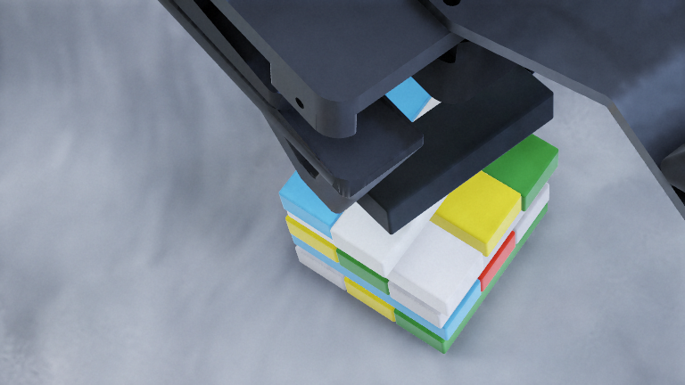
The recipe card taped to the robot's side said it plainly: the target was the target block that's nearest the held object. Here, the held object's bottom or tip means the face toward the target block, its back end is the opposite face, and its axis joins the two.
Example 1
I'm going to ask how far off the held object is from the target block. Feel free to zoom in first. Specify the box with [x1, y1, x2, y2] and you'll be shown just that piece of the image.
[290, 40, 590, 340]
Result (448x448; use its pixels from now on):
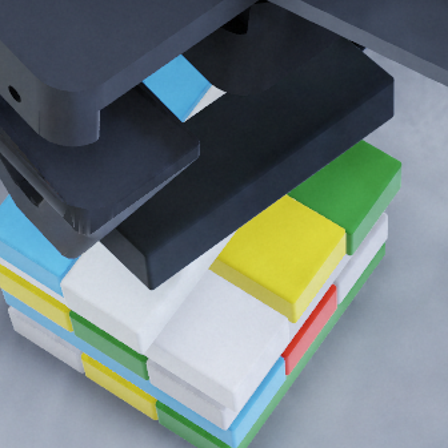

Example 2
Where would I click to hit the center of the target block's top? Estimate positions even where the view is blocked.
[282, 243]

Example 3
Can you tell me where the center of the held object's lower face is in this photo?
[242, 173]

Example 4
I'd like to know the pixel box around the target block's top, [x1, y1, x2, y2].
[215, 182, 349, 305]

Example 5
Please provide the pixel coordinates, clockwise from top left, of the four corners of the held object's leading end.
[86, 230], [328, 59], [395, 117], [151, 293]

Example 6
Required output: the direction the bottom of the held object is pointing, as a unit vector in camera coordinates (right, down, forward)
[0.10, 0.58, 0.81]

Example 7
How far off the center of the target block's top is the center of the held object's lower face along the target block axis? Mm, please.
27.6 mm

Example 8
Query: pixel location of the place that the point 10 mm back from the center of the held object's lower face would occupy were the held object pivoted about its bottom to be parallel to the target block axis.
[239, 146]

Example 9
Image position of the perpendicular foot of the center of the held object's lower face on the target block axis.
[277, 175]

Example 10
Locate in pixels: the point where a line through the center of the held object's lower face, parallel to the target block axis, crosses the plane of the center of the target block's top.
[249, 241]

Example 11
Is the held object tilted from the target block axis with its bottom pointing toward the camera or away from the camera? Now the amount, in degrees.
Toward, 12°

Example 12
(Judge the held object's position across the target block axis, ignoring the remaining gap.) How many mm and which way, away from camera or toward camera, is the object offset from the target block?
0.8 mm away from the camera.

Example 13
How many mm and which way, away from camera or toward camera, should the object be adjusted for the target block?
0.8 mm toward the camera.

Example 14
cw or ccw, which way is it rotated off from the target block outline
cw
